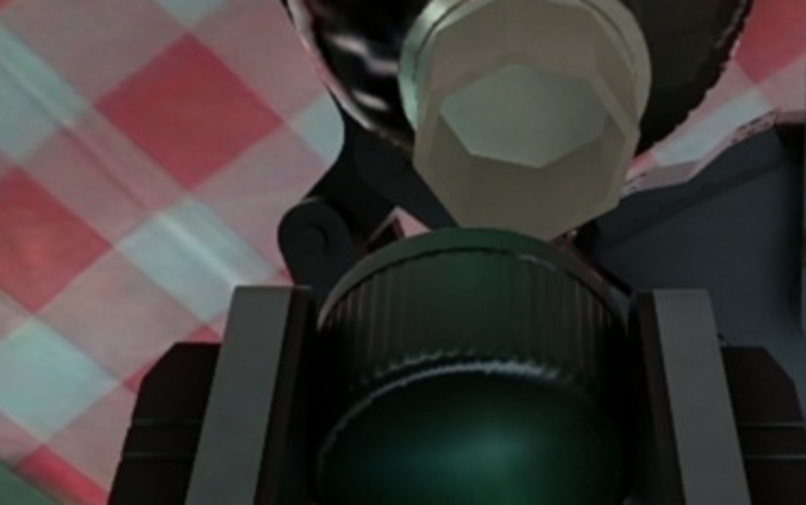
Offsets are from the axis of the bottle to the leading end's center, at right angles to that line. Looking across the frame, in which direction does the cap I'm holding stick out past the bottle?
To the left.
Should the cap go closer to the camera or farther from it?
Closer
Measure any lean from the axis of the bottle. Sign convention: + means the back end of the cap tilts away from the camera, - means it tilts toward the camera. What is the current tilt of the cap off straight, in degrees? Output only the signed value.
+3
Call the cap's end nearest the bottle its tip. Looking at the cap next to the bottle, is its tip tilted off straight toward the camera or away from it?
Its tip is tilted off toward the camera.
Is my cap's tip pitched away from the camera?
No.
